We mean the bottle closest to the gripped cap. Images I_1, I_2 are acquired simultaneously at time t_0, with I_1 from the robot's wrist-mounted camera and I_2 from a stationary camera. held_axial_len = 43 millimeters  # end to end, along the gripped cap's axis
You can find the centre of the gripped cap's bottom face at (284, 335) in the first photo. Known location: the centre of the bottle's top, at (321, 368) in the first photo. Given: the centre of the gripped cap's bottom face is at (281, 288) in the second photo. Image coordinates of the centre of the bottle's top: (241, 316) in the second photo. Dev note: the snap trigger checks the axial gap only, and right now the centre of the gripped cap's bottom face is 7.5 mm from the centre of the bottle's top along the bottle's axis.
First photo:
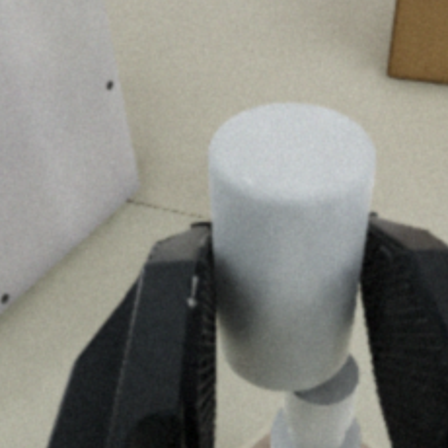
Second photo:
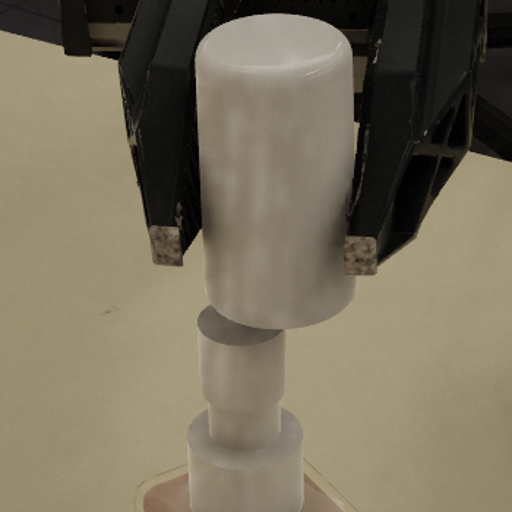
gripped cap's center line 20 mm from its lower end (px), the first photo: (287, 258)
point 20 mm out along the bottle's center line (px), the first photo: (327, 298)
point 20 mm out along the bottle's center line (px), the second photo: (238, 209)
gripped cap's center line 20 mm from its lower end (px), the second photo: (277, 177)
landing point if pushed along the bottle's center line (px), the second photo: (281, 327)
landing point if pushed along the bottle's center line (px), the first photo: (284, 360)
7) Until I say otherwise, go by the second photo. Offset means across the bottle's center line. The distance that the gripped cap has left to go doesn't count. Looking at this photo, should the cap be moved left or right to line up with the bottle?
It should be moved left.
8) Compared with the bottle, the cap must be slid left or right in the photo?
Left
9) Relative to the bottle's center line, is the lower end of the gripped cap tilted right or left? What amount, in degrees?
1° right
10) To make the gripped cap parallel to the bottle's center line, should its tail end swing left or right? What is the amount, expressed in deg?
1° right
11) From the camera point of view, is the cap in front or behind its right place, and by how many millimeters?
In front, 3 mm
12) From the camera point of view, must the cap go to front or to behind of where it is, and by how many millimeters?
To behind, 3 mm
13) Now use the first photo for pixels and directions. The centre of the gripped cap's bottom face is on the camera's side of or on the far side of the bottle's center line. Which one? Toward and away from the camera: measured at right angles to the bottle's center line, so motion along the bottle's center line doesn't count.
far side
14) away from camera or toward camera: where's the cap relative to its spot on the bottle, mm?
away from camera, 1 mm
